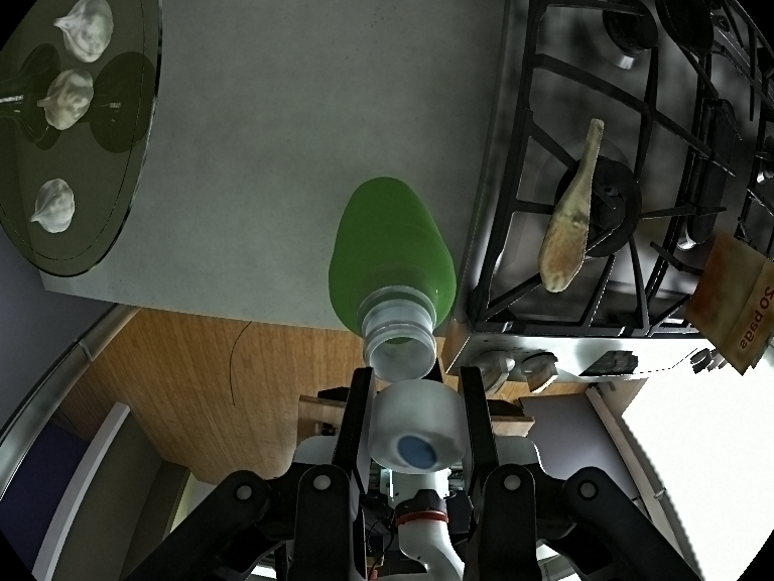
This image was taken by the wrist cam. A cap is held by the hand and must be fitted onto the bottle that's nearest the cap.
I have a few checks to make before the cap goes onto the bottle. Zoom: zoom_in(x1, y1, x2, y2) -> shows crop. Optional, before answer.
zoom_in(320, 300, 490, 470)
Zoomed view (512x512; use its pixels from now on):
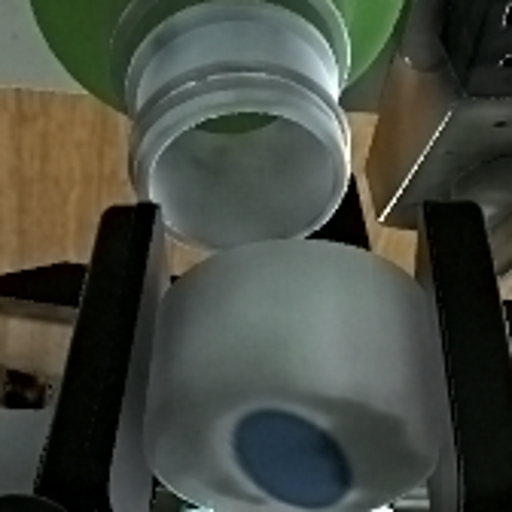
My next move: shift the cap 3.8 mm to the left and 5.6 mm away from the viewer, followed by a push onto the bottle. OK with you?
Not yet. That move goes the wrong way. Swing the cap's tail end 5.6 degrees to the right, pivoting on its leading end. Shift the cap 3.8 mm to the left and 5.6 mm toward the viewer. Then slide it straight on.
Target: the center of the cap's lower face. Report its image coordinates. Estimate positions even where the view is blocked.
(293, 331)
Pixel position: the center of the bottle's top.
(243, 185)
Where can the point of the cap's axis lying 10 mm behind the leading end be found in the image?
(293, 406)
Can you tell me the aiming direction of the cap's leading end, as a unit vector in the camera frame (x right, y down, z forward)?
[0.07, -0.50, 0.87]
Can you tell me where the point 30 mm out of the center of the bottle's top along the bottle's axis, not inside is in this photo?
(262, 390)
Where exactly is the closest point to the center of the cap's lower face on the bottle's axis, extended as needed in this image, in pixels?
(254, 303)
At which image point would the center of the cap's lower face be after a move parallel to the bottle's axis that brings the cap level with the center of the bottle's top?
(278, 214)
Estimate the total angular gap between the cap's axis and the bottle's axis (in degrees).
5.6 degrees
